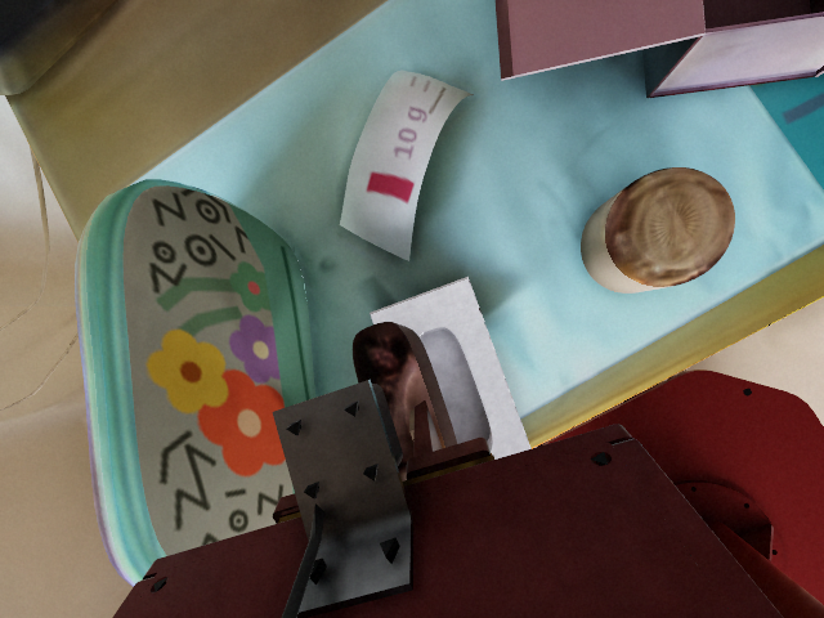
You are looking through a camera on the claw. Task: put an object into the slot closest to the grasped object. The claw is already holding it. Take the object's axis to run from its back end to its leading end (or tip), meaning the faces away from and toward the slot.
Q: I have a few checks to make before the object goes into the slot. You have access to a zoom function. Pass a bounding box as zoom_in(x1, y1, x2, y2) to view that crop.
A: zoom_in(320, 260, 560, 500)
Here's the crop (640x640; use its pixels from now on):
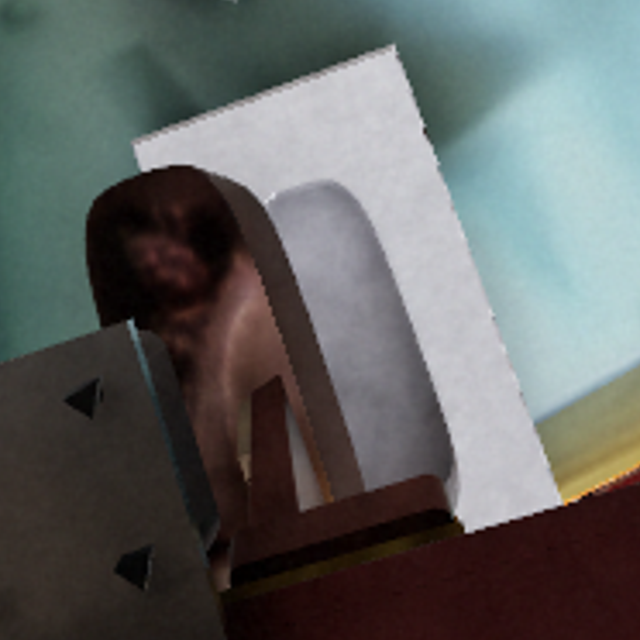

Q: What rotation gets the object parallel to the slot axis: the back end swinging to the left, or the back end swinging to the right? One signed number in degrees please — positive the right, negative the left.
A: 4

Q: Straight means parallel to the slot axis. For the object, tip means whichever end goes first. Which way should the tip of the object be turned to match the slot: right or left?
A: Left

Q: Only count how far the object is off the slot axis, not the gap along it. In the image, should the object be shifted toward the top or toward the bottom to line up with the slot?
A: Toward the bottom

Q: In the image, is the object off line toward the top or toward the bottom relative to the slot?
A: Toward the top

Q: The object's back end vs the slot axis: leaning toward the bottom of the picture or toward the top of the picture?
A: up

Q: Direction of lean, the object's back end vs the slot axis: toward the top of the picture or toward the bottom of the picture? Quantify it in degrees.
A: 6° up

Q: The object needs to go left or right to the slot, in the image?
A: Right

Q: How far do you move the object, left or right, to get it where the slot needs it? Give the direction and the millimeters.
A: 17.9 mm right
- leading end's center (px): (256, 383)
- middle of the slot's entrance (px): (354, 358)
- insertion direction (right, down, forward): [0.12, 0.01, 0.99]

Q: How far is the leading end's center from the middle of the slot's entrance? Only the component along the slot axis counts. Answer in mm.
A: Hard to tell when looking along the axis: roughly 31 to 57 mm. A side view would help.
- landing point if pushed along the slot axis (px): (275, 347)
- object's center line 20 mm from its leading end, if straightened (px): (243, 409)
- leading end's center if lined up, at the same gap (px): (350, 396)
